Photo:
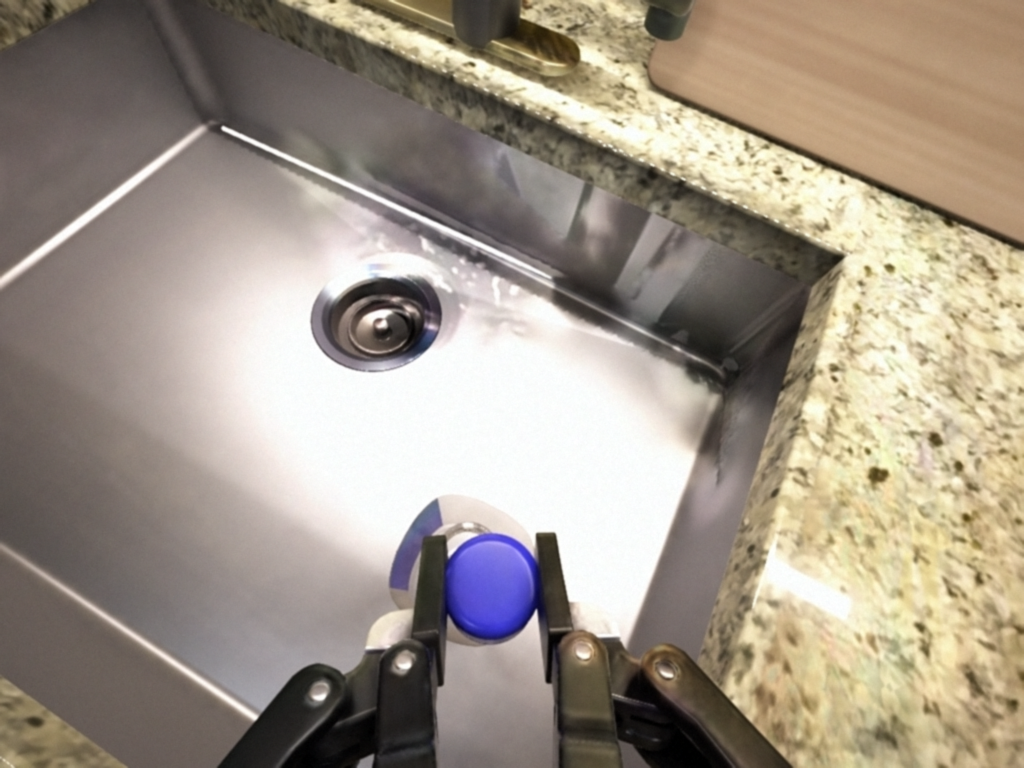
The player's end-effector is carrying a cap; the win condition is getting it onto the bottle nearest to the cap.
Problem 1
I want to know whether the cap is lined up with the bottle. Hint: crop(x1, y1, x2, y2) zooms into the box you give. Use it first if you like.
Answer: crop(350, 480, 620, 750)
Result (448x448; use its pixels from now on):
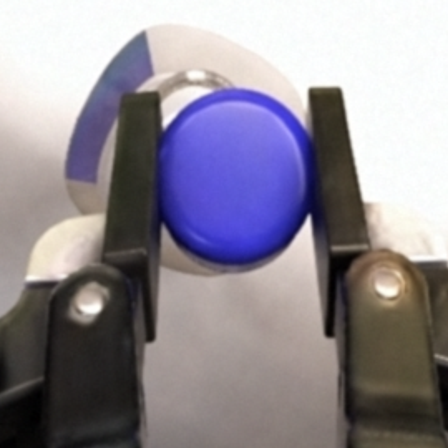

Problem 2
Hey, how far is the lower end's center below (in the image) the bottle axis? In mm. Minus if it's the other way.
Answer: 14.1

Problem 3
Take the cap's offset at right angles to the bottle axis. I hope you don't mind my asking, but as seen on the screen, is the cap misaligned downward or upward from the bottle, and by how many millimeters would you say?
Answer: Downward, 14.1 mm

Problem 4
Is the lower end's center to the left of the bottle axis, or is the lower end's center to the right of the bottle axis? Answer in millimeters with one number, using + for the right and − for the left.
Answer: 8.0

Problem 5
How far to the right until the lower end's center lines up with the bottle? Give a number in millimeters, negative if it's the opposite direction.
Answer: -8.0

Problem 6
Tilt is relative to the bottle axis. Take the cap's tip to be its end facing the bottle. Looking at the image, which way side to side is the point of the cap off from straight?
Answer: Right

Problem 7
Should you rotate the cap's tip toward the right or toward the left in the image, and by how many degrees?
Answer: Toward the left, 3°

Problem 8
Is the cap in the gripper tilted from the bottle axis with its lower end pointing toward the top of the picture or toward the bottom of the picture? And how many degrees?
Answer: down, 9°

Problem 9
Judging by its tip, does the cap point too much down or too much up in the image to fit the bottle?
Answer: down

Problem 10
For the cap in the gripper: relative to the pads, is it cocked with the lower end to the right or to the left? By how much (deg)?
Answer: 0°
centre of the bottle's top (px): (195, 125)
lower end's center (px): (234, 189)
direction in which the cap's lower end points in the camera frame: [-0.04, 0.55, 0.84]
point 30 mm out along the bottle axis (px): (197, 112)

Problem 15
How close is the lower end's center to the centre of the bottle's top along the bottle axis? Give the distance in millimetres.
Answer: Can't tell exactly when looking along the axis: about 16 to 37 mm. A look from the side would help.
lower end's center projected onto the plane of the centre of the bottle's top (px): (228, 190)
